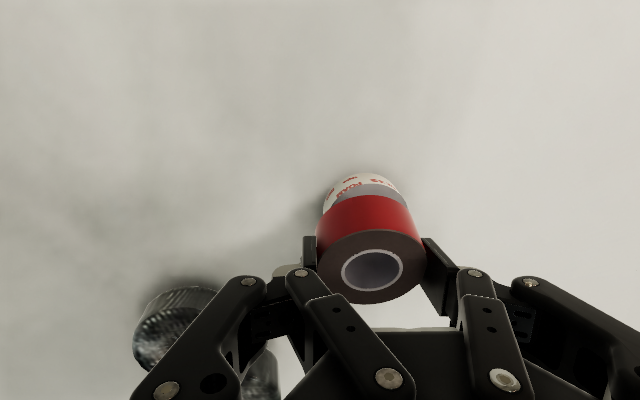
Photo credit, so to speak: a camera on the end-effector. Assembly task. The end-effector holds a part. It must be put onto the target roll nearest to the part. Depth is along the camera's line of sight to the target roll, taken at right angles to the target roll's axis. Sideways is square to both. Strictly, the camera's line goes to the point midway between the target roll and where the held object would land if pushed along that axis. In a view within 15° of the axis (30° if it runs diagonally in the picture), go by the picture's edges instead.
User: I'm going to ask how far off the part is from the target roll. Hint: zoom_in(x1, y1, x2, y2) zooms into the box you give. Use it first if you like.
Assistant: zoom_in(280, 170, 450, 340)
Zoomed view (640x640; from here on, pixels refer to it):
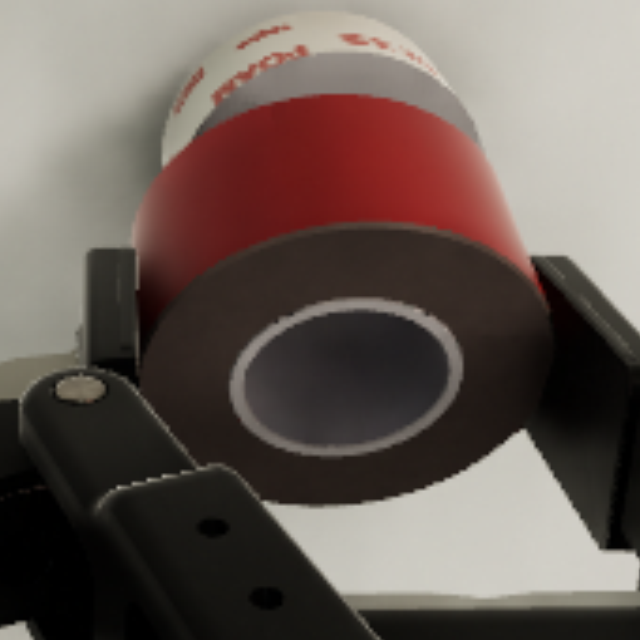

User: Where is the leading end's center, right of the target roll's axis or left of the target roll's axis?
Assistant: left

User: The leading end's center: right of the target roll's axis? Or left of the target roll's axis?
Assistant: left

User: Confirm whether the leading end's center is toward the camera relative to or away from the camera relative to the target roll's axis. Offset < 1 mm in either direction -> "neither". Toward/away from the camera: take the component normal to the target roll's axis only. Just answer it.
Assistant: away

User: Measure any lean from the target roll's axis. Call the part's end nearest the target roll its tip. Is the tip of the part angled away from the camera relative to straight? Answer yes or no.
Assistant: no

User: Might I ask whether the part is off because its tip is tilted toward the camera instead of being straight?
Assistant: Yes

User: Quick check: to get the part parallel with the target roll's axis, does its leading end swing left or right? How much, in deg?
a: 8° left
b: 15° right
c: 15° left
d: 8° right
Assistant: a
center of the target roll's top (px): (330, 197)
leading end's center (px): (319, 243)
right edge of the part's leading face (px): (504, 185)
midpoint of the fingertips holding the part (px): (322, 304)
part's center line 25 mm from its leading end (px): (347, 379)
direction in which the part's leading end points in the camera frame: [-0.04, -0.60, 0.80]
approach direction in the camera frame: [-0.09, -0.42, 0.90]
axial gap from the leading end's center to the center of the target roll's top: 6.1 mm
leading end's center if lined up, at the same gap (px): (340, 218)
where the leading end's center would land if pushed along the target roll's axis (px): (310, 221)
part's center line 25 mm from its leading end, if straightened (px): (361, 347)
